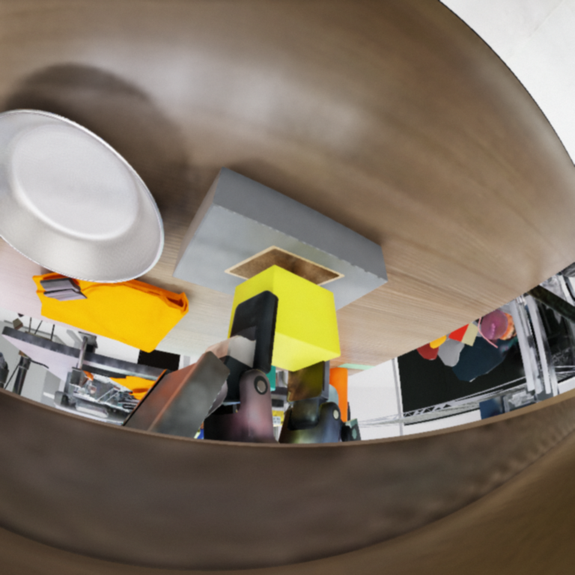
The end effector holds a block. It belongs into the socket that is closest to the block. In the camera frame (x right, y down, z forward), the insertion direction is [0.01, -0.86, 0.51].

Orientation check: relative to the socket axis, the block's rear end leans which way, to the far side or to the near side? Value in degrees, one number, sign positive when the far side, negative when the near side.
-12

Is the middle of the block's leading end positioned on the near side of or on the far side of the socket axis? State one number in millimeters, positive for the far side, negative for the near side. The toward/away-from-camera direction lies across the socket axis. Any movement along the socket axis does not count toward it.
2.4

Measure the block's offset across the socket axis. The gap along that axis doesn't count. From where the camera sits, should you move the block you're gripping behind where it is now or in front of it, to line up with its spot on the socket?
In front
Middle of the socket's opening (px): (284, 273)
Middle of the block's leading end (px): (284, 289)
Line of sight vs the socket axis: 57°
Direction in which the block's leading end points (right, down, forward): [0.01, -0.73, 0.68]
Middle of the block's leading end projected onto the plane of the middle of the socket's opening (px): (285, 275)
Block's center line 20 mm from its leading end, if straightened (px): (284, 323)
